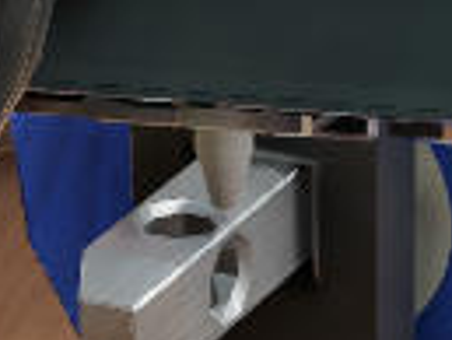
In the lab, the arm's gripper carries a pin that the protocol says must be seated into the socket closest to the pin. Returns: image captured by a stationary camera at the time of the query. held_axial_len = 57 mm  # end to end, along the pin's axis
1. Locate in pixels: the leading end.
(224, 207)

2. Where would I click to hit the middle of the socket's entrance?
(180, 218)

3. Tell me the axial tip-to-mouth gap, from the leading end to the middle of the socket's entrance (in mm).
3.4 mm

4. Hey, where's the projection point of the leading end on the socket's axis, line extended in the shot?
(179, 186)

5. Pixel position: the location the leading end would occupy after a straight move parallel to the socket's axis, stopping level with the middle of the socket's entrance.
(225, 239)

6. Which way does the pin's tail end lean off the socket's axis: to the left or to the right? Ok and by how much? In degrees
Right, 1 degree

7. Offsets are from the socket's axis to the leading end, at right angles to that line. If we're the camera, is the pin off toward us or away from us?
toward us

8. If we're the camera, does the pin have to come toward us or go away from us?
away from us

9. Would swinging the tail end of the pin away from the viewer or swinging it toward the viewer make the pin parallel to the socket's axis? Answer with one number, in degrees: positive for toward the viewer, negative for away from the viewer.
5

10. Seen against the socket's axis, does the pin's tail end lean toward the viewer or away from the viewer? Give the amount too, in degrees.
Away, 5 degrees

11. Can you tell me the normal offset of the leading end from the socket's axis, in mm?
6.8 mm

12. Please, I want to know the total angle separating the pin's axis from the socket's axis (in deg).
6 degrees
